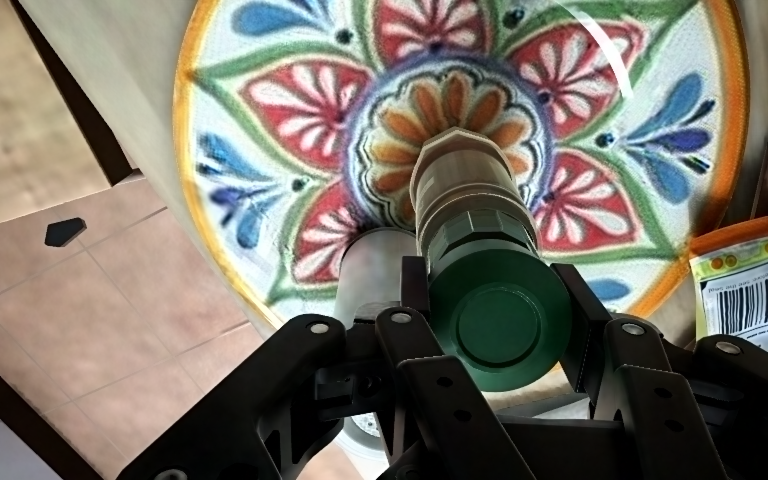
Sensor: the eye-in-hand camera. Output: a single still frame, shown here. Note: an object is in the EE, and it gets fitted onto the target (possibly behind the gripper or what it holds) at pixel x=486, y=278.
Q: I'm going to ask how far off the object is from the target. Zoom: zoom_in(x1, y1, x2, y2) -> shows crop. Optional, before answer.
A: zoom_in(360, 210, 610, 460)
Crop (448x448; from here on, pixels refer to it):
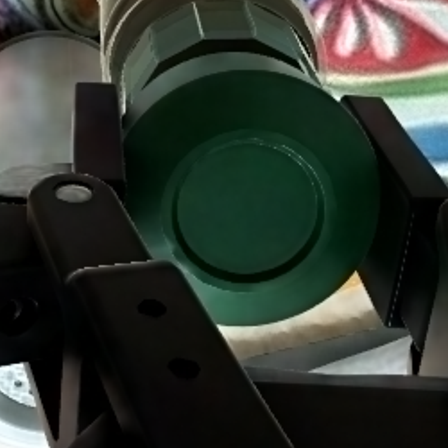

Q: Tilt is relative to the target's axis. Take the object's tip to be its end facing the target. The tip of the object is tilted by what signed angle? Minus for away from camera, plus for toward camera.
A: -12°

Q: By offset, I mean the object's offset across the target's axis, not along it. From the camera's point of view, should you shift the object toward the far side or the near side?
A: The near side

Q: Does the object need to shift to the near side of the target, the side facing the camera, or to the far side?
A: near

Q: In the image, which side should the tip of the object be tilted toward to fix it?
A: Right

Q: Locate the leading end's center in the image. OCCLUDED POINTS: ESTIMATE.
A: (229, 169)

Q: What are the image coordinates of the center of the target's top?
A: (225, 123)

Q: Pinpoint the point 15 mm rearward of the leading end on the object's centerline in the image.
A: (244, 203)

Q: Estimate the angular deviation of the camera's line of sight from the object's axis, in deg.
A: 21°

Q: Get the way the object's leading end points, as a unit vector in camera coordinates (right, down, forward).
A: [0.04, -0.22, 0.97]

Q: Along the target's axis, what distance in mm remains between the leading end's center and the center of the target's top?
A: 7 mm

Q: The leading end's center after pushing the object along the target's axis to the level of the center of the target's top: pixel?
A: (223, 147)

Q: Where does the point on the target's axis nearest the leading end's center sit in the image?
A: (231, 144)

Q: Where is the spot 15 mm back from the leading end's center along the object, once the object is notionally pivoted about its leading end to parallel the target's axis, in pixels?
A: (243, 223)
